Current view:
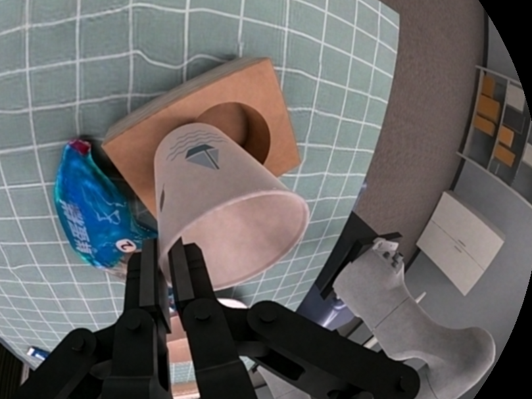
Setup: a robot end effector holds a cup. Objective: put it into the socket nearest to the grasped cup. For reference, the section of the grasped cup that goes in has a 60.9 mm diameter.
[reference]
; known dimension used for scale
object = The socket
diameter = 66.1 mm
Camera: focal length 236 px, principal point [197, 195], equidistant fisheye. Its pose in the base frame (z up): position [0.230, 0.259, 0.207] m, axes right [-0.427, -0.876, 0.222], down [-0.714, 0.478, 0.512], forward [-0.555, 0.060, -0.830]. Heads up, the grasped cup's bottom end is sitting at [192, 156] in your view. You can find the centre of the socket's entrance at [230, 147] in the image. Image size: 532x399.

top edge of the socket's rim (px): [232, 101]
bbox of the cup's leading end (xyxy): [154, 122, 227, 186]
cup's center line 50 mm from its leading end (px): [218, 209]
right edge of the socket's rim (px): [270, 145]
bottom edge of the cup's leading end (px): [190, 185]
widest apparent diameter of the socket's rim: 91 px
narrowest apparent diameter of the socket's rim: 81 px
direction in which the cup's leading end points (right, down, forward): [-0.29, -0.66, 0.69]
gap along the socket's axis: 6.5 mm
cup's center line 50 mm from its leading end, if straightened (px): [213, 195]
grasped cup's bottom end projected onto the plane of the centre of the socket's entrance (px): [190, 153]
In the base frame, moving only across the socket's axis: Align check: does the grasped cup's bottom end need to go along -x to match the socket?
yes
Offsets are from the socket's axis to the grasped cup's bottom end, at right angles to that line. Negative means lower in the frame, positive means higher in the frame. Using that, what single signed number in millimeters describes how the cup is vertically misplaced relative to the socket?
-2.1 mm
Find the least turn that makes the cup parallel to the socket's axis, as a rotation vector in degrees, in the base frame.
[1, 12, 0]
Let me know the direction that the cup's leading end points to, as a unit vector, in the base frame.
[0.21, -0.02, -0.98]
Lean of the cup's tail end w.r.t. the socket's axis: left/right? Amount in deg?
right, 4°
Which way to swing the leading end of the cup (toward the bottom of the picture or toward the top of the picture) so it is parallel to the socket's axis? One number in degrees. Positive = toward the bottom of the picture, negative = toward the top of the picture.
12
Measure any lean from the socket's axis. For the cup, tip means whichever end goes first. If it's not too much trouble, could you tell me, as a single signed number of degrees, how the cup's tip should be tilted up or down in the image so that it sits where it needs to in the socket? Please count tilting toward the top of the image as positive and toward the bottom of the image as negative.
-12°
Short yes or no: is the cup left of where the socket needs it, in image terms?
Yes
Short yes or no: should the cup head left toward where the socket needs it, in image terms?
No
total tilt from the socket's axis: 12°
